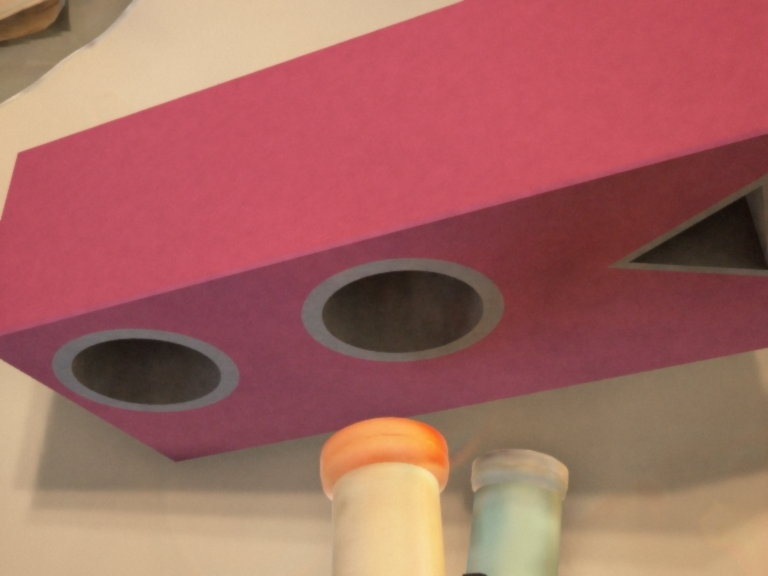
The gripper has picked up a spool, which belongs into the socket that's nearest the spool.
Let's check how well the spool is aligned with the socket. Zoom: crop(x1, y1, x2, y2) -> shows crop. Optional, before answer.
crop(110, 126, 560, 576)
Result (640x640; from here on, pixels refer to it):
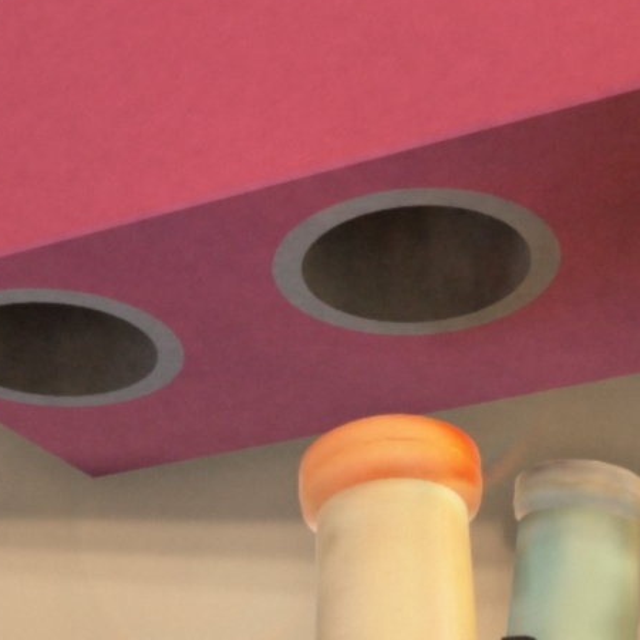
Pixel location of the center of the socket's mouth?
(416, 268)
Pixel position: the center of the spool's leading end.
(389, 459)
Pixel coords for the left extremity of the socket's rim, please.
(300, 272)
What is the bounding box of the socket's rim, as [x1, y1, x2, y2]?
[301, 205, 530, 322]
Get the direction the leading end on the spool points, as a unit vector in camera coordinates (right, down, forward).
[-0.03, -0.72, 0.69]
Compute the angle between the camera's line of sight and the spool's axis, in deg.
56 degrees
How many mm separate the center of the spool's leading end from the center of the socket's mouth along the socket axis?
19 mm
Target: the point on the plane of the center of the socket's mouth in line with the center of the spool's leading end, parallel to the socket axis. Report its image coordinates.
(384, 298)
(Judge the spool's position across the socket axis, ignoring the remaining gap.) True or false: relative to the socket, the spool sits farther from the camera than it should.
True
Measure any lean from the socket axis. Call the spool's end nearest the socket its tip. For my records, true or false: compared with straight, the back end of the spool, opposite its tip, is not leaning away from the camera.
True
